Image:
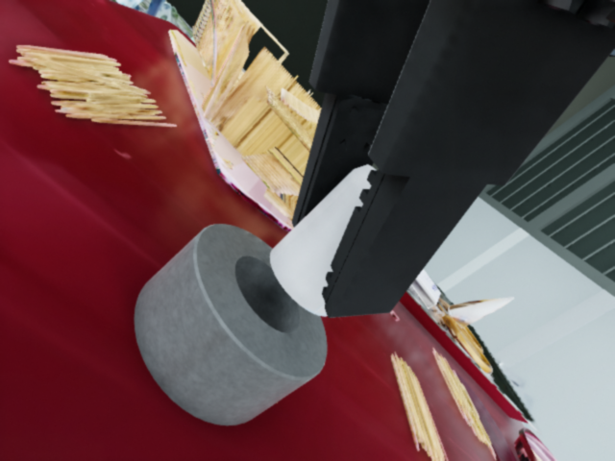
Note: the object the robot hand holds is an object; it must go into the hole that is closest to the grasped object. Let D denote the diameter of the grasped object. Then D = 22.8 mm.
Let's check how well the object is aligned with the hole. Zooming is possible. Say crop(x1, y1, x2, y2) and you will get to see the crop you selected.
crop(170, 211, 420, 461)
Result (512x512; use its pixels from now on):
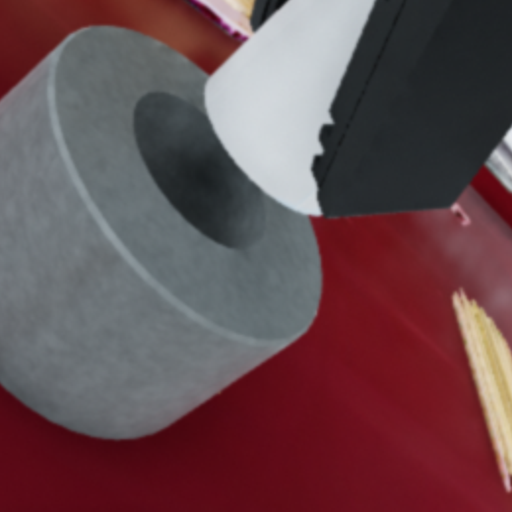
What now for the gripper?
Swing the object's rear end 4° down in the image and 5° away from the camera, pivoting on its leading end. Shift the object 3.0 mm up in the image and 5.3 mm away from the camera. Then slide it straight in.
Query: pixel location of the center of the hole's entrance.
[203, 166]
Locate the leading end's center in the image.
[273, 139]
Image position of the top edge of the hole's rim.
[146, 93]
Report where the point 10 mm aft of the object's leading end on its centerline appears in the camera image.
[327, 89]
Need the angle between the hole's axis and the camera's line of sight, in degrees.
63°
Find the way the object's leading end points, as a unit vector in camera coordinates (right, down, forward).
[-0.66, 0.66, 0.34]
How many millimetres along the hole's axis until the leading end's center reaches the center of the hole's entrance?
12.9 mm
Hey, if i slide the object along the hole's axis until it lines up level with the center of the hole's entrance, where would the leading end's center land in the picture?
[202, 195]
